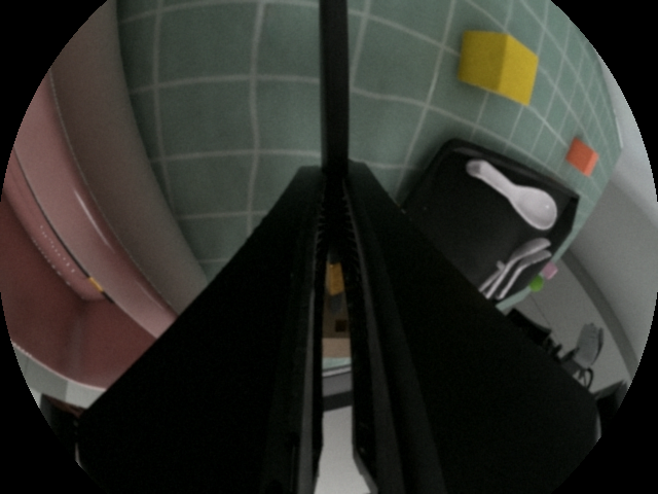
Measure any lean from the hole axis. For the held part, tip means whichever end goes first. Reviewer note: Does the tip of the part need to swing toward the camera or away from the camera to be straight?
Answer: The tip needs to swing 2° toward the camera.
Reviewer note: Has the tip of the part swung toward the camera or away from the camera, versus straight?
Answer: The tip has swung 2° away from the camera.
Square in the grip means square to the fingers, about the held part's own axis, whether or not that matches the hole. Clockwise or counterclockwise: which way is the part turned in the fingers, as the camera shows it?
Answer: counterclockwise
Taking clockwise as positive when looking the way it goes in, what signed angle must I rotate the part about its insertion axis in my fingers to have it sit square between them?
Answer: 21°
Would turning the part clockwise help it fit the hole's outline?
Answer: Yes.
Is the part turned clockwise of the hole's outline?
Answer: No.
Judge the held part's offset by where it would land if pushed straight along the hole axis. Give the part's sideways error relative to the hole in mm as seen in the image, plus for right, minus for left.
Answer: -4 mm
